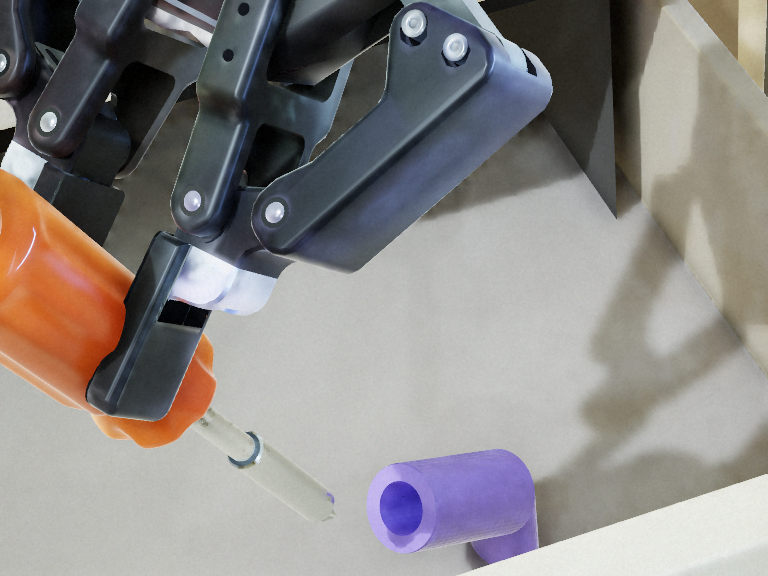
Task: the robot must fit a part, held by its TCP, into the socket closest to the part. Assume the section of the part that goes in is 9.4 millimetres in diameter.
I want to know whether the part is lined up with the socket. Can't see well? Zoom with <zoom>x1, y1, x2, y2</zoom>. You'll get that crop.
<zoom>180, 286, 470, 576</zoom>
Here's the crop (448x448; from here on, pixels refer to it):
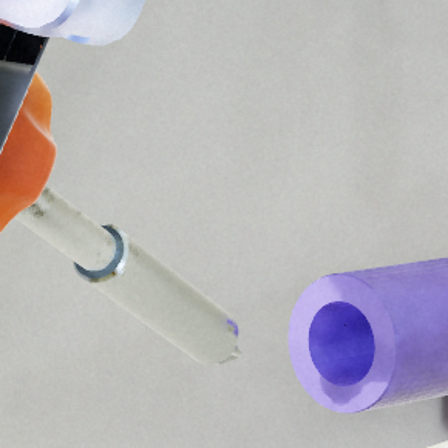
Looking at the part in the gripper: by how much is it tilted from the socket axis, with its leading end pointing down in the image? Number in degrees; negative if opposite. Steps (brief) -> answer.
Leading end at (237, 355)
50 mm back along its center line: (118, 267)
If it were straight, that would be at (28, 391)
The difference has a component of 106.6 px up in the image
At about 6.5 px/mm, that's 106.6 / 6.5 = 16.4 mm
Its tail end leans asin(16.4 / 50) = 19° that way, so its leading end points down in the image
So: 19
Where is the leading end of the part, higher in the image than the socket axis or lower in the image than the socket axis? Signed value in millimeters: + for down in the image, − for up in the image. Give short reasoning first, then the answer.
Leading end at (237, 355), socket at (341, 343)
Gap along the axis ≈ 29.2 mm
Pushed straight in, it lands at (347, 337)
Its miss has a component of 5.3 px up in the image
Scale that way ≈ 5.82 px/mm
Offset = 5.3 / 5.82 = 0.9 mm
So: -0.9
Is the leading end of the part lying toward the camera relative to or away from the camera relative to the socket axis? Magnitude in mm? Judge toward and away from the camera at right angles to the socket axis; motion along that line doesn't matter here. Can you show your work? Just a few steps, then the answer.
Leading end at (237, 355), socket at (341, 343)
Gap along the axis ≈ 29.2 mm
Pushed straight in, it lands at (347, 337)
Its miss has a component of 7.2 px toward the camera
Scale that way ≈ 4.48 px/mm
Offset = 7.2 / 4.48 = 1.6 mm
So: toward, 1.6 mm
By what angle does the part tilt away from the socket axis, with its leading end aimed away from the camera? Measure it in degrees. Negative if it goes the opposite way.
22
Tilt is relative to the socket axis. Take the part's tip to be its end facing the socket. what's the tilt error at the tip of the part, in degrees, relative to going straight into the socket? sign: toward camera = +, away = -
-22°
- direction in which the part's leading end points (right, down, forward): [0.35, 0.36, 0.87]
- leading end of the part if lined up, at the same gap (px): (231, 362)
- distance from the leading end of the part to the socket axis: 1.8 mm
